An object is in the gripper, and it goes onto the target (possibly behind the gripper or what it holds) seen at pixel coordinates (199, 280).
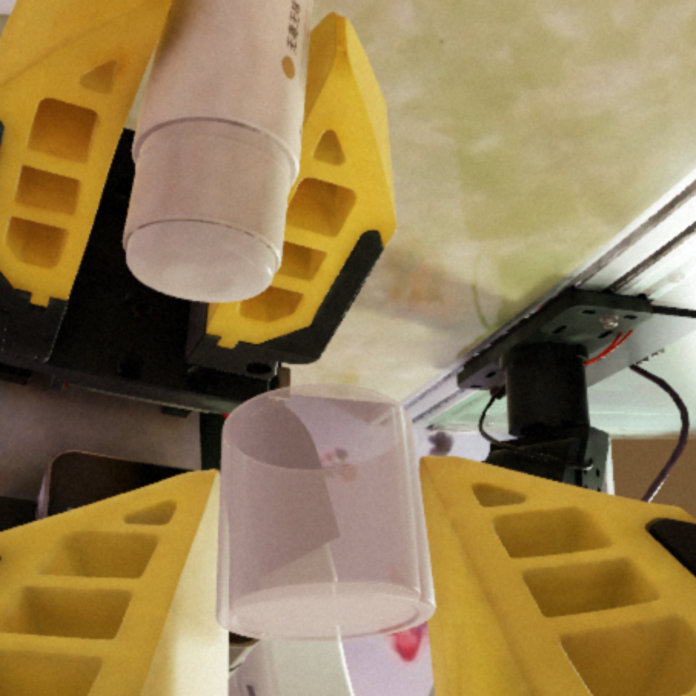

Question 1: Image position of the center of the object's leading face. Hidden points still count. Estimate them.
(317, 432)
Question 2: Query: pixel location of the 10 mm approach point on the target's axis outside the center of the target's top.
(191, 349)
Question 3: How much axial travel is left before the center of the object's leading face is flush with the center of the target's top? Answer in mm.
19.0 mm
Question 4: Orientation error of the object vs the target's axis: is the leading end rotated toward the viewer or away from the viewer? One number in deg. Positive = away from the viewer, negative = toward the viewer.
16.5
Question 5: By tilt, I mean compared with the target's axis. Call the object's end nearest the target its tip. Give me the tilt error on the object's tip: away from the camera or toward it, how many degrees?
Away from the camera, 16.5°
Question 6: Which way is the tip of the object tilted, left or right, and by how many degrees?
Left, 2.6 degrees
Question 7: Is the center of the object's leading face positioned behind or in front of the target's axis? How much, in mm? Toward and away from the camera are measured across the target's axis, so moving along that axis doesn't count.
Behind, 4.3 mm
